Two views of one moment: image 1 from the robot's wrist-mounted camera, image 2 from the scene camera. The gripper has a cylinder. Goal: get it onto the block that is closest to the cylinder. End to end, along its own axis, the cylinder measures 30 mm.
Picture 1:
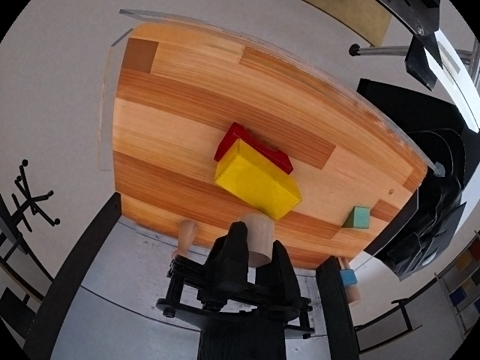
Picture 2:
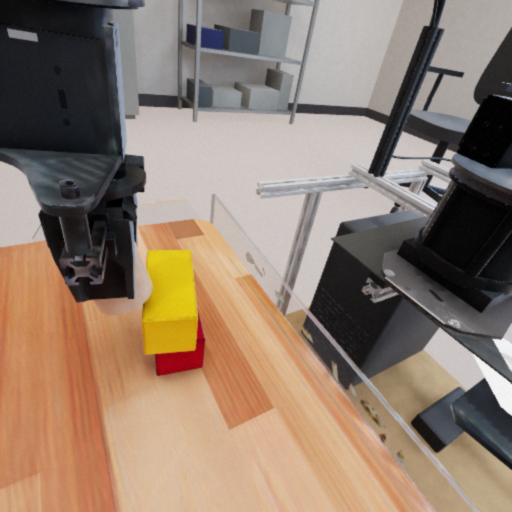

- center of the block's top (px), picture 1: [260, 192]
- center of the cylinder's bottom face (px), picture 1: [255, 224]
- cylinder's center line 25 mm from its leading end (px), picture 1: [251, 253]
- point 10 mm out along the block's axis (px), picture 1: [261, 201]
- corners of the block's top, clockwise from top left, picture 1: [238, 152], [303, 200], [277, 222], [212, 182]
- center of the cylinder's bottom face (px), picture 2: [124, 293]
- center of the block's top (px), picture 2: [170, 279]
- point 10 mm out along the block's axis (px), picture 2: [169, 266]
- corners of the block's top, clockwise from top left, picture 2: [146, 249], [191, 248], [198, 316], [141, 320]
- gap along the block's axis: 4.3 mm
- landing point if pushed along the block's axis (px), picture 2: [125, 299]
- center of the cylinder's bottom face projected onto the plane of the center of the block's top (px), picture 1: [255, 220]
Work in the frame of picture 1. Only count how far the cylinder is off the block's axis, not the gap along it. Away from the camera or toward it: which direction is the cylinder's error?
Away from the camera.
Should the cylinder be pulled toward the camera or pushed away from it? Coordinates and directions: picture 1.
pulled
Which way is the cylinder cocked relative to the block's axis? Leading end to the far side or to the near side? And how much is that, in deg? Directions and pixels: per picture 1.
near side, 10°
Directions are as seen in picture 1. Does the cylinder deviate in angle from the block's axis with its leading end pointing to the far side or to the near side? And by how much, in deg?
near side, 10°
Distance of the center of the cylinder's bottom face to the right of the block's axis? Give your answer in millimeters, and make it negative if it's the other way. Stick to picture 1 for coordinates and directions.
-4.9
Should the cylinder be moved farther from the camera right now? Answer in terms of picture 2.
Yes
